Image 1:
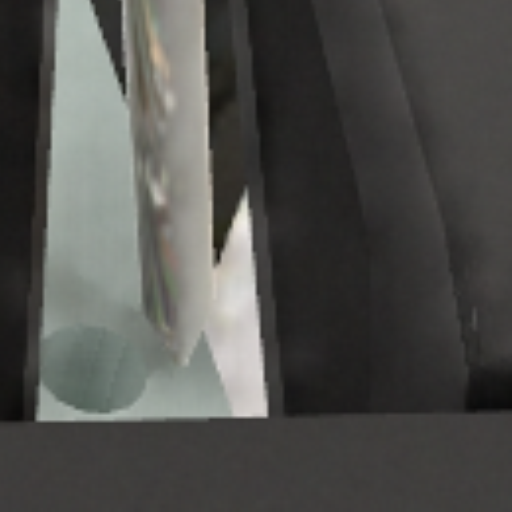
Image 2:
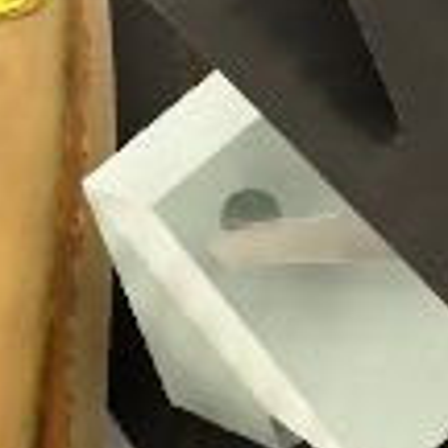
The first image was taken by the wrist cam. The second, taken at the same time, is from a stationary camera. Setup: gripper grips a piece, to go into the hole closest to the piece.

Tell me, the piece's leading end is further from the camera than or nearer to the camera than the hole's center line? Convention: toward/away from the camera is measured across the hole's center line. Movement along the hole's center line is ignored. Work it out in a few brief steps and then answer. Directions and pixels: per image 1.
Image 1: leading end at (180, 361), hole at (92, 368)
Image 2: leading end at (212, 246), hole at (250, 218)
Let g be the gap along the axis, d the offset away from image 1's camera, and s the offset to the right in image 1
s ≈ 4.4 mm
In image 1 it looks 1.7 mm out along the axis: 0.67 g + 0.74 d - 0.01 s = 1.7
In image 2 it looks 3.7 mm across the axis (down is positive): 0.89 d + 0.46 s = 3.7
Solving: g = 0.5 mm, d = 1.9 mm
=> further

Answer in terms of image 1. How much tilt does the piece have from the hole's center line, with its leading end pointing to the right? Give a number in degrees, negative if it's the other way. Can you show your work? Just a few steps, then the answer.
Leading end at (180, 361)
20 mm back along its center line: (167, 99)
If it were straight, that would be at (263, 100)
The difference has a component of 92.7 px to the left
At about 19.83 px/mm, that's 92.7 / 19.83 = 4.7 mm
Its back end leans asin(4.7 / 20) = 14° that way, so its leading end points to the right
=> +14

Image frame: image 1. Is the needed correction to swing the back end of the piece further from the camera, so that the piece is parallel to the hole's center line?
yes

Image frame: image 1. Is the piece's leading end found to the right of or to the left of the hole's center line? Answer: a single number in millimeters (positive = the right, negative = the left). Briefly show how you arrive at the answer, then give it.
Leading end at (180, 361), hole at (92, 368)
Gap along the axis ≈ 0.6 mm
Pushed straight in, it lands at (178, 368)
Its miss has a component of 82.4 px to the right
Scale that way ≈ 18.57 px/mm
Offset = 82.4 / 18.57 = 4.4 mm
=> +4.4
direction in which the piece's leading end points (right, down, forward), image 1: [0.03, 0.79, 0.62]
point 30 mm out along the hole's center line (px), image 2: (339, 244)
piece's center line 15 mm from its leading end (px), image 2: (282, 241)
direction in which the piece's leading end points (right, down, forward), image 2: [-0.37, -0.08, 0.92]
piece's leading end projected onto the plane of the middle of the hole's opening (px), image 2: (211, 246)

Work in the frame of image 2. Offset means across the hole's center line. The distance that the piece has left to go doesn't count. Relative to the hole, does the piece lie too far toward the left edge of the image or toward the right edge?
It lies too far toward the left edge.

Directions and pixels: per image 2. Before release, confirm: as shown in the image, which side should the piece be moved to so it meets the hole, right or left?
Right
